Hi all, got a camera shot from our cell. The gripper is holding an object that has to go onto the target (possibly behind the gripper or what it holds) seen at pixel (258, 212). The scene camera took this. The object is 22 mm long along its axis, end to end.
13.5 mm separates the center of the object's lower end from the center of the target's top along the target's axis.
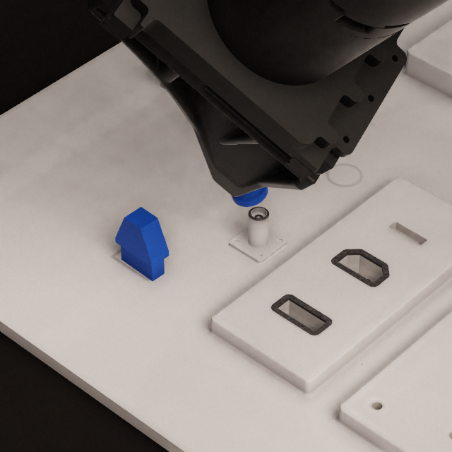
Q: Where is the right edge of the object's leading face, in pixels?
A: x=268, y=191
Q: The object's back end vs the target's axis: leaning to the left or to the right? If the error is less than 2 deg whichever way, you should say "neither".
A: left
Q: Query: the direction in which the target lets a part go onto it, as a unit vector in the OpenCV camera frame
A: [0.00, 0.75, 0.66]
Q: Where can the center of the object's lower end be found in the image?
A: x=250, y=193
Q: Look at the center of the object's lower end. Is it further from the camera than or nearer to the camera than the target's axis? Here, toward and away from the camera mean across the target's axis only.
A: nearer
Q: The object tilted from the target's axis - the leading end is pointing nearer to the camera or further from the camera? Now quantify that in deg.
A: further, 8 deg
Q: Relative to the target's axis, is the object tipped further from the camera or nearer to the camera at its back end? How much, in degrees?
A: nearer, 8 deg
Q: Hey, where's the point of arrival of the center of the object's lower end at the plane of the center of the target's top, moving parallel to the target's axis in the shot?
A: x=249, y=219
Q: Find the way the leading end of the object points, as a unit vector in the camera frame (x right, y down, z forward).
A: [0.23, 0.64, 0.73]
